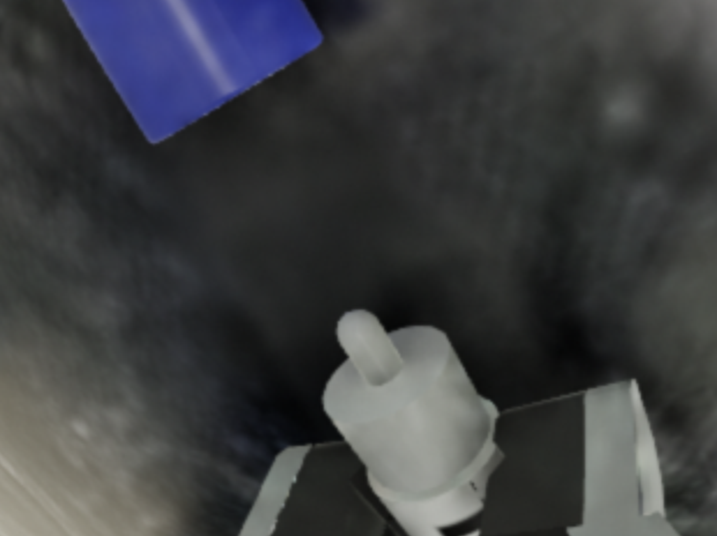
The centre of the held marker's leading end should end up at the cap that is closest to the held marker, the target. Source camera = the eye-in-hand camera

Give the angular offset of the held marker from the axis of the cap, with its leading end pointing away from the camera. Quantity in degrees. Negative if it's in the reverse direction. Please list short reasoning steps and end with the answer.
Leading end at (348,314)
20 mm back along its center line: (437,453)
If it were straight, that would be at (436,451)
The difference has a component of 3.0 px closer to the camera
At about 6.02 px/mm, that's 3.0 / 6.02 = 0.5 mm
Its tail end leans asin(0.5 / 20) = 1° that way, so its leading end points farther from the camera
So: 1
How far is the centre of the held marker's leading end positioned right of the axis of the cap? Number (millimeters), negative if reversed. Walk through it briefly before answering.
Leading end at (348,314), cap at (237,91)
Gap along the axis ≈ 22.1 mm
Pushed straight in, it lands at (217,105)
Its miss has a component of 23.9 px left
Scale that way ≈ 11.72 px/mm
Offset = 23.9 / 11.72 = 2.0 mm
So: -2.0
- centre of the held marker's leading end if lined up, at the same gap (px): (356,287)
